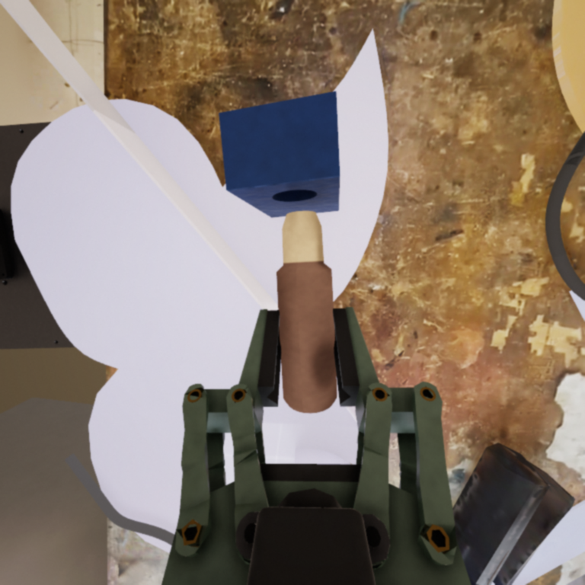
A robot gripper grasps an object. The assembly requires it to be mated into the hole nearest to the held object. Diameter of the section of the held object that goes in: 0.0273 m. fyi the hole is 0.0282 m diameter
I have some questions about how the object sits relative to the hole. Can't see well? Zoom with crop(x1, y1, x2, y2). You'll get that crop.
crop(240, 120, 470, 350)
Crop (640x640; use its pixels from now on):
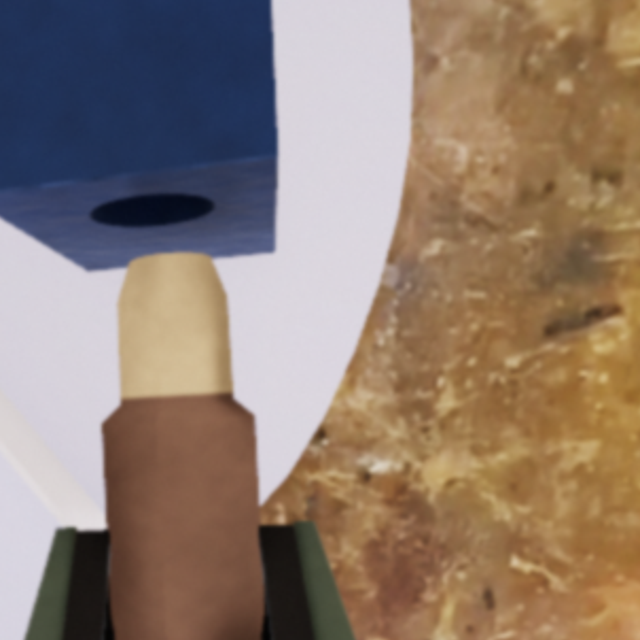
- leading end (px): (169, 256)
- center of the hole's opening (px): (152, 211)
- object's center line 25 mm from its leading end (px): (175, 373)
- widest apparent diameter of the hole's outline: 126 px
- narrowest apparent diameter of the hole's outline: 32 px
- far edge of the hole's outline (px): (153, 226)
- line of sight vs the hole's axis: 76°
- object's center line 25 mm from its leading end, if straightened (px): (177, 373)
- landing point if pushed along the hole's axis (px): (166, 200)
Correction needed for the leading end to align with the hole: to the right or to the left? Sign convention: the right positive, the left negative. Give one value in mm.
-3.3
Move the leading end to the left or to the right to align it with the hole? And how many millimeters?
3.3 mm left
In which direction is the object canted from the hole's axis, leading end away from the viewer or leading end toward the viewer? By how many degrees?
1° away
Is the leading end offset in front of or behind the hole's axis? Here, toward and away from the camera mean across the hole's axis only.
in front
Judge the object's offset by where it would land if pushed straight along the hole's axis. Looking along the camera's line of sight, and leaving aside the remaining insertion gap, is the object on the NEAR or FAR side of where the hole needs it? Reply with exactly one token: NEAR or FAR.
NEAR
